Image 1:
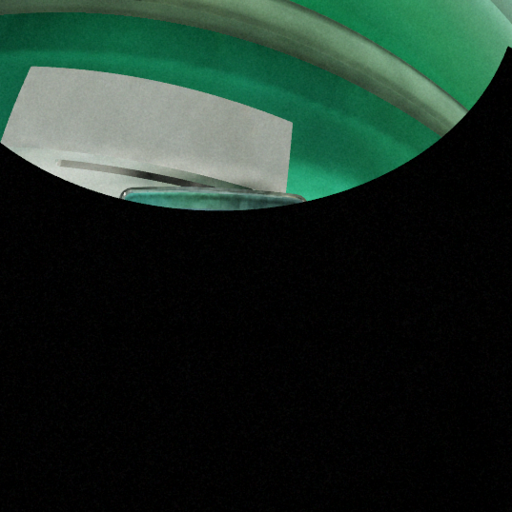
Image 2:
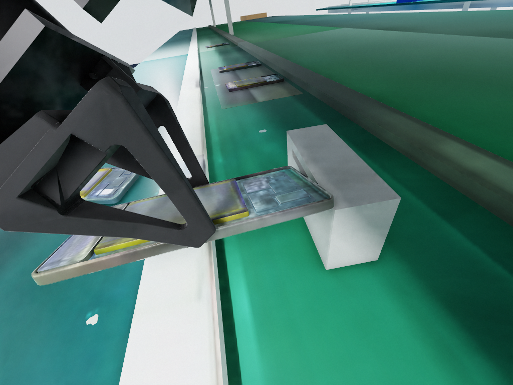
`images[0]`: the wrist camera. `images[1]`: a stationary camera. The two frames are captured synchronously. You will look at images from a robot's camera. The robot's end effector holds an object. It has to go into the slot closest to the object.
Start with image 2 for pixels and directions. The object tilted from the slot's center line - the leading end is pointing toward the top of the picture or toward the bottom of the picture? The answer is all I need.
Up
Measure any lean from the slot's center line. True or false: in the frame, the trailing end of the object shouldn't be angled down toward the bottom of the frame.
True
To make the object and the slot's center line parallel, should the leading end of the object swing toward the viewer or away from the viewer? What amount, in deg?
Toward, 6°
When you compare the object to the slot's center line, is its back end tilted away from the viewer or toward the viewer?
Toward
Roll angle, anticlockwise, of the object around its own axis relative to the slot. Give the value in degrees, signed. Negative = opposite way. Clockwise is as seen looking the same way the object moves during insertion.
+16
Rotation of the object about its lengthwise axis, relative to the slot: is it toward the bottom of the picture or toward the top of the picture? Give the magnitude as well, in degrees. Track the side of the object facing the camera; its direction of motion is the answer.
Up, 16°
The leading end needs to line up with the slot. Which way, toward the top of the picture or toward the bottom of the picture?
Up
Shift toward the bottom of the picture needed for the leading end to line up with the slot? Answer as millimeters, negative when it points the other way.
-7
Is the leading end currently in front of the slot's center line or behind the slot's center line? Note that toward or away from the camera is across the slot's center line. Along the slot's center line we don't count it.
In front
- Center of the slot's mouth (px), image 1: [144, 175]
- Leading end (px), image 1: [214, 189]
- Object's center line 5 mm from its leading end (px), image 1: [214, 200]
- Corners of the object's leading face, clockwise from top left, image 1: [123, 186], [305, 194], [300, 200], [127, 192]
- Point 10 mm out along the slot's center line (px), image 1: [140, 194]
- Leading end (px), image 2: [309, 182]
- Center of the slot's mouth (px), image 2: [304, 174]
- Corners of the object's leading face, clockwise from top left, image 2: [291, 165], [336, 196], [336, 207], [291, 173]
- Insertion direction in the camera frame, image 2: [0.98, -0.18, 0.03]
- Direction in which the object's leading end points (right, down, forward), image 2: [0.96, -0.23, 0.13]
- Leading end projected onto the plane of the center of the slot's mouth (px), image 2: [316, 180]
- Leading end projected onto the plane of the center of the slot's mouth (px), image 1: [216, 178]
